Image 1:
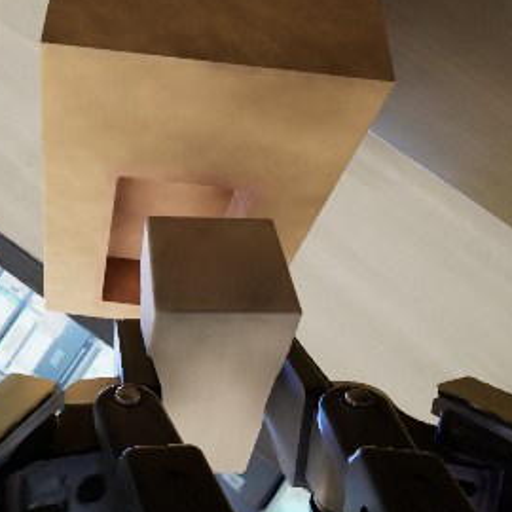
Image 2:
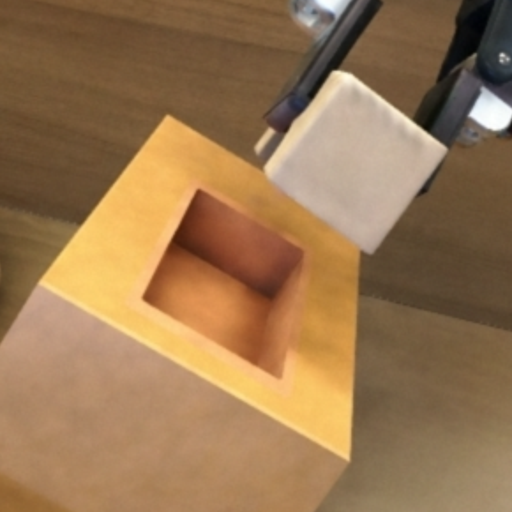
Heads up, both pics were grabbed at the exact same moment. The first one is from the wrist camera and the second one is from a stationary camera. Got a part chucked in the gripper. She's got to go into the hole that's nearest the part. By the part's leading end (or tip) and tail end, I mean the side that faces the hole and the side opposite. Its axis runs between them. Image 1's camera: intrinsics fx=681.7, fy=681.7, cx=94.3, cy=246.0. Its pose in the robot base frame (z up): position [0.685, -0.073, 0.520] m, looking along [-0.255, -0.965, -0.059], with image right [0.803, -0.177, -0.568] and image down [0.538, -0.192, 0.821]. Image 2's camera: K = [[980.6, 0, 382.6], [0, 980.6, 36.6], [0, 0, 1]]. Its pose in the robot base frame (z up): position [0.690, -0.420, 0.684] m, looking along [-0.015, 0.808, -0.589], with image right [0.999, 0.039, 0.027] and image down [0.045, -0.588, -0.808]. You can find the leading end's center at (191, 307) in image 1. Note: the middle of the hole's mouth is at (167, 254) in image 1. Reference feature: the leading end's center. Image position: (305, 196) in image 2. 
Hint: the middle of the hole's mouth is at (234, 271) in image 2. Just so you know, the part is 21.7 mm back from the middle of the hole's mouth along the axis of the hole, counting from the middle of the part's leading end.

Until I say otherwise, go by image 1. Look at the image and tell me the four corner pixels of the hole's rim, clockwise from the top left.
(117, 175), (256, 191), (205, 313), (100, 301)

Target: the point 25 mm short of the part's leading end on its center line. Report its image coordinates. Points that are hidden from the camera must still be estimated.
(204, 388)

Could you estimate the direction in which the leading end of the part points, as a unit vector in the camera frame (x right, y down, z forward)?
[-0.01, -0.67, 0.74]

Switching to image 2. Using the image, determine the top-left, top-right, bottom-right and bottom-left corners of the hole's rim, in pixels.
(198, 187), (305, 251), (281, 381), (139, 299)

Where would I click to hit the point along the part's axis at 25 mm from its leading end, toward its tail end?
(365, 115)

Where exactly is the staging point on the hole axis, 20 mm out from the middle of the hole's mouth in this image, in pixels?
(278, 205)

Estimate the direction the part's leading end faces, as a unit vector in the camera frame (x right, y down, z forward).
[-0.60, 0.79, -0.11]

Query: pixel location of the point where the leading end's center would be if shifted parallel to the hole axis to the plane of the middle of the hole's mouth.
(259, 265)

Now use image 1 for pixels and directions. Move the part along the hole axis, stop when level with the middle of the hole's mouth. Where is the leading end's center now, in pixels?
(193, 237)

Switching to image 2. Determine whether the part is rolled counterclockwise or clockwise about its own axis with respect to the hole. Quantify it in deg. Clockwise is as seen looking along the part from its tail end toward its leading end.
Counterclockwise, 1 deg

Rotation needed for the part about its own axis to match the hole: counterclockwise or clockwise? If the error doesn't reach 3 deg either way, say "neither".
neither

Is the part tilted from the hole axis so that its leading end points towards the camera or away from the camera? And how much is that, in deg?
Towards, 16 deg

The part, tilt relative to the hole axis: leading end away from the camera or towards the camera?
Towards

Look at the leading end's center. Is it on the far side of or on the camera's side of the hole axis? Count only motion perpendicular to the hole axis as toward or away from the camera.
Far side

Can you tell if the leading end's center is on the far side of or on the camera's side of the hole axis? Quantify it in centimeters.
Far side, 1.08 cm

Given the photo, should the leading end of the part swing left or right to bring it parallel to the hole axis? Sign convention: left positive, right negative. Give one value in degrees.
-3

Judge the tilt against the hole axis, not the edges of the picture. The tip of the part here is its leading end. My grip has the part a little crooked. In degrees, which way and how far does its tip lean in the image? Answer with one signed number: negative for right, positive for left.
3°
